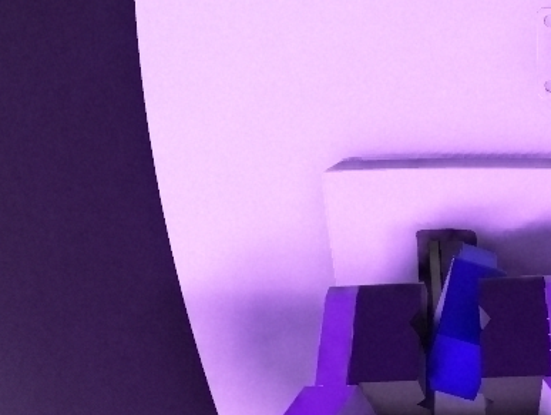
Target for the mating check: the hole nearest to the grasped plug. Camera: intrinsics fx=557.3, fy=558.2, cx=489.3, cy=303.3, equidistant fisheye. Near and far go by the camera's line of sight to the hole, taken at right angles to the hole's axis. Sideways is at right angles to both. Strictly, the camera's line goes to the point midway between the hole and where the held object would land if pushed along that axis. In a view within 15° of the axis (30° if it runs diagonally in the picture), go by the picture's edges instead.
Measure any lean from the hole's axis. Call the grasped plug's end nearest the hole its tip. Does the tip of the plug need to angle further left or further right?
Further right
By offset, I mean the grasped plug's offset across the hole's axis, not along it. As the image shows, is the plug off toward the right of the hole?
Yes
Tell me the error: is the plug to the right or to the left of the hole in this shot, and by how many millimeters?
To the right, 3.2 millimeters
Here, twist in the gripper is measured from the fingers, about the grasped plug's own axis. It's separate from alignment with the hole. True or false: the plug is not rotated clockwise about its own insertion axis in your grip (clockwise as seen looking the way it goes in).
False
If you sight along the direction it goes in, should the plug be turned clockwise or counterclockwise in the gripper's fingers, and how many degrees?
Counterclockwise, 21 degrees
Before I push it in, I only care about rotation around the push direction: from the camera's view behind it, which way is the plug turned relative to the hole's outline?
Clockwise
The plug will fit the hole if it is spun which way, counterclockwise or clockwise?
counterclockwise
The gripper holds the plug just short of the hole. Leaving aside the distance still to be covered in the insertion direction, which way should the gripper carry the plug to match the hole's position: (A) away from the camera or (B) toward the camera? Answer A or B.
A
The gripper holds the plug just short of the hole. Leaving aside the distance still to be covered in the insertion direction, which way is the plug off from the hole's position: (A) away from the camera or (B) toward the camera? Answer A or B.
B
